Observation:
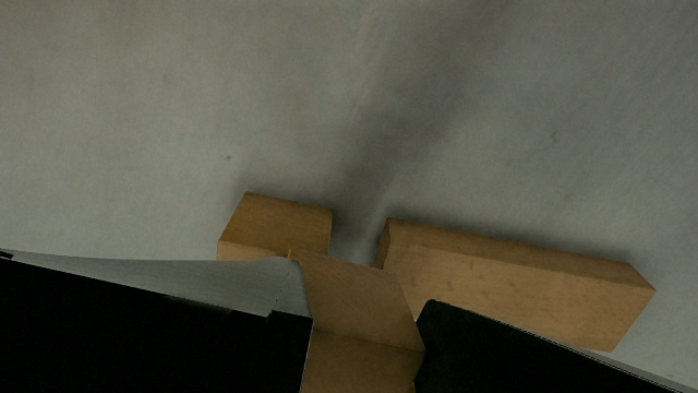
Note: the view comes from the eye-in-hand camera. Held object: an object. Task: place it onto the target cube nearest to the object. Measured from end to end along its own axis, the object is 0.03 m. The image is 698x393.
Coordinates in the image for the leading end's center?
[328, 305]
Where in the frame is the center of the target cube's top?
[266, 293]
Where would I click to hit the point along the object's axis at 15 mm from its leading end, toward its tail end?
[331, 343]
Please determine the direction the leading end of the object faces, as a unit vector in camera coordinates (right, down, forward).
[-0.09, -0.35, 0.93]
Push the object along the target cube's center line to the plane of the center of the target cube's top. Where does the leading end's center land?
[329, 294]
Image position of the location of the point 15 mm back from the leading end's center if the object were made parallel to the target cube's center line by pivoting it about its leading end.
[324, 349]
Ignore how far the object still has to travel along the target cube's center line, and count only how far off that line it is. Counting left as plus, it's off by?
-17.7 mm
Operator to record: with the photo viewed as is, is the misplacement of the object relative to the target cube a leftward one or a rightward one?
Rightward
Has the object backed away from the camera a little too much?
No
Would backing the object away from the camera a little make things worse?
No
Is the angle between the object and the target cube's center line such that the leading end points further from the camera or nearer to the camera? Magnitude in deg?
8° further
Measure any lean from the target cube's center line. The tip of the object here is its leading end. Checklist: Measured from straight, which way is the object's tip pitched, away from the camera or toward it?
The tip is pitched 8° away from the camera.
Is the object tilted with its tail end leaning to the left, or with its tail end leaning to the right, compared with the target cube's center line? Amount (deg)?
4° right
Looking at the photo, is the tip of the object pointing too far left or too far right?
It's pointing too far left.
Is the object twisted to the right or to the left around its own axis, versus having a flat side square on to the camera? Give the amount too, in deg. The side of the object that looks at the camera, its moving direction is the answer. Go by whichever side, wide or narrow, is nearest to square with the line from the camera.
21° right
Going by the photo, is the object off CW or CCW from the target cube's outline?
It's off 6° CW.
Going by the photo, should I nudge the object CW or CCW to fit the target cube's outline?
Nudge it 6° CCW.
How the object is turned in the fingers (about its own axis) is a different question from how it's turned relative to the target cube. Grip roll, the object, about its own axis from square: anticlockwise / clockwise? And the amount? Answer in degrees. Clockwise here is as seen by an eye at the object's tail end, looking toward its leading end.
1° clockwise
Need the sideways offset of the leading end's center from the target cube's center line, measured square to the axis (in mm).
18.1
